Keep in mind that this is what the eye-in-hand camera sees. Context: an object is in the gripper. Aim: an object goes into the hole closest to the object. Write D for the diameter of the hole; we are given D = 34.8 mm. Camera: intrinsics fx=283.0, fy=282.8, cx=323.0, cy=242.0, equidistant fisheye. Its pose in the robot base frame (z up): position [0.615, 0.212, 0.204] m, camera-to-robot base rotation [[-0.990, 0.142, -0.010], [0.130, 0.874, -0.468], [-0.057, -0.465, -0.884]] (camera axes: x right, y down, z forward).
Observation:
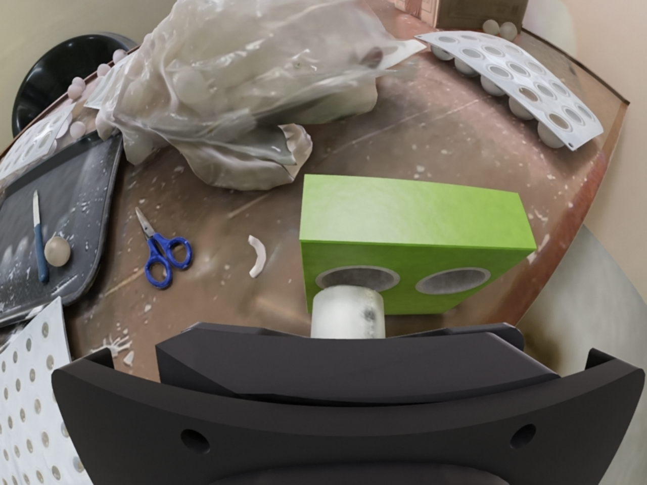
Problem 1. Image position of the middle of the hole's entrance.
[357, 281]
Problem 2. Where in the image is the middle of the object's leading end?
[348, 299]
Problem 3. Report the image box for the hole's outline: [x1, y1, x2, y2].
[321, 268, 393, 292]
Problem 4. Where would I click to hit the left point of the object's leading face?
[313, 299]
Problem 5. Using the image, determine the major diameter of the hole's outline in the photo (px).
72 px
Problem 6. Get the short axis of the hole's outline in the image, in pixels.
25 px
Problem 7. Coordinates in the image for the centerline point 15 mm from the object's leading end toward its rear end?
[348, 328]
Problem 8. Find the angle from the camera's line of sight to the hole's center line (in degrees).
70.3°
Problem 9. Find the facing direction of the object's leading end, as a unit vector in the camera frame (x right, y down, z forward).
[0.05, -0.79, 0.61]
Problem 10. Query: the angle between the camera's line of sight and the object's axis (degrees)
63.7°
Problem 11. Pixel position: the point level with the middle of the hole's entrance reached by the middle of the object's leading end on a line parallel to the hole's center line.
[348, 285]
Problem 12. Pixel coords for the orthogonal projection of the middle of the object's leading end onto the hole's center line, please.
[358, 296]
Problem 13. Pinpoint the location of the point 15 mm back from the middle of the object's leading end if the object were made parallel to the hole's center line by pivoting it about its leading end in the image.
[348, 329]
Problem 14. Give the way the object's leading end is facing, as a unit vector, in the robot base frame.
[-0.17, -0.97, -0.18]
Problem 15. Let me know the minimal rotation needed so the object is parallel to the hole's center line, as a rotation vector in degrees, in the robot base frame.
[-10, 2, 1]
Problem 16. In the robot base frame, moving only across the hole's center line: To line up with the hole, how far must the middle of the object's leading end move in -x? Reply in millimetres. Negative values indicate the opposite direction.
+4.4
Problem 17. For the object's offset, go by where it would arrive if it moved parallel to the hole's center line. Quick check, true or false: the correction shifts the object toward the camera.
True
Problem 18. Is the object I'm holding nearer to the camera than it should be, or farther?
It's farther than it should be.
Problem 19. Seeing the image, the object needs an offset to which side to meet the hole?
The right
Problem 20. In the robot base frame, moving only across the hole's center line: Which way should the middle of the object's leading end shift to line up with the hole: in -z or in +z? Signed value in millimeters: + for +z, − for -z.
+5.7
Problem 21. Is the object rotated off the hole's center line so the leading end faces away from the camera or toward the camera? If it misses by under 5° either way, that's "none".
Away
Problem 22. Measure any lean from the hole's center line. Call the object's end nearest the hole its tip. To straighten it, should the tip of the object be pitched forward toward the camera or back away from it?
The tip should be pitched forward toward the camera.
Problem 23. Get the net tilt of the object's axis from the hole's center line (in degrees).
10.3°
